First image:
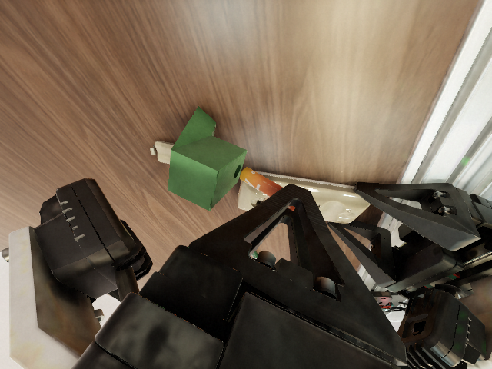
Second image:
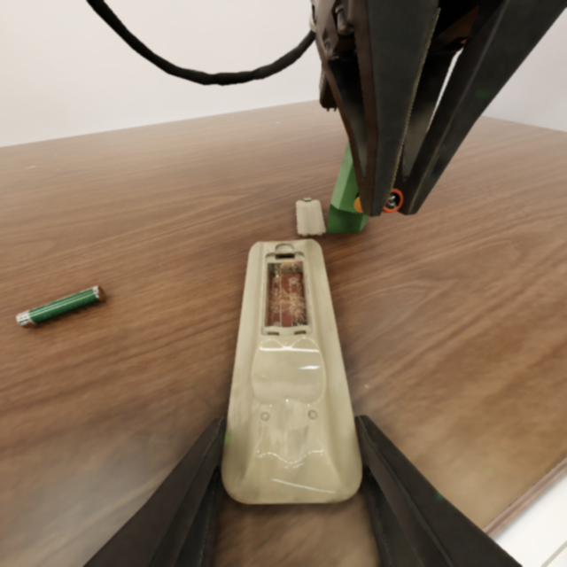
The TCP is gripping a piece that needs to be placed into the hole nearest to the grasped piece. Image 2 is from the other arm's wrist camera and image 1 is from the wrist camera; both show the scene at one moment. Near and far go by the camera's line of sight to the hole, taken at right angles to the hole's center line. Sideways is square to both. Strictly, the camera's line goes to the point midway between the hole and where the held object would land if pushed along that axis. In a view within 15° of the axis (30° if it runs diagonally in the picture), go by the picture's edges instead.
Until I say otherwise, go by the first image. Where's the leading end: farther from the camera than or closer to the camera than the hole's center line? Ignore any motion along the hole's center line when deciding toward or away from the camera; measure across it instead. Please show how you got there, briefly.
The first image: leading end at (243, 172), hole at (237, 171)
The second image: leading end at (361, 204), hole at (363, 198)
Let g be the gap along the axis, d the offset away from the first image's camera, and s the offset downward in the first image
s ≈ -0.5 mm
In the first image it looks 4.3 mm out along the axis: 0.97 g + 0.24 d = 4.3
In the second image it looks 3.3 mm across the axis (down is positive): 0.94 d - 0.35 s = 3.3
Solving: g = 3.6 mm, d = 3.3 mm
Final answer: farther
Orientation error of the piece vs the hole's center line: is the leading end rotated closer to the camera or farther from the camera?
farther
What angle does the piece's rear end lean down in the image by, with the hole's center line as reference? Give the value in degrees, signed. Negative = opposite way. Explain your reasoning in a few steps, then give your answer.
Leading end at (243, 172)
20 mm back along its center line: (267, 186)
If it were straight, that would be at (269, 184)
The difference has a component of 3.1 px down in the image
At about 1.45 px/mm, that's 3.1 / 1.45 = 2.1 mm
Its rear end leans asin(2.1 / 20) = 6° that way, so its leading end points up in the image
Final answer: 6
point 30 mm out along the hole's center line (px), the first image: (277, 188)
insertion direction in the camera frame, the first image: [-0.90, -0.41, 0.17]
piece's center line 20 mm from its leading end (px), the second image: (373, 202)
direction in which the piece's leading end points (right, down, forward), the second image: [0.01, -0.30, 0.95]
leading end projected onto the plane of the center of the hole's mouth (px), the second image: (360, 203)
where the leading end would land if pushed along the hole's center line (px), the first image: (238, 170)
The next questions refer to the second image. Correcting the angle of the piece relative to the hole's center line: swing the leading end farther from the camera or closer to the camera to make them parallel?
closer
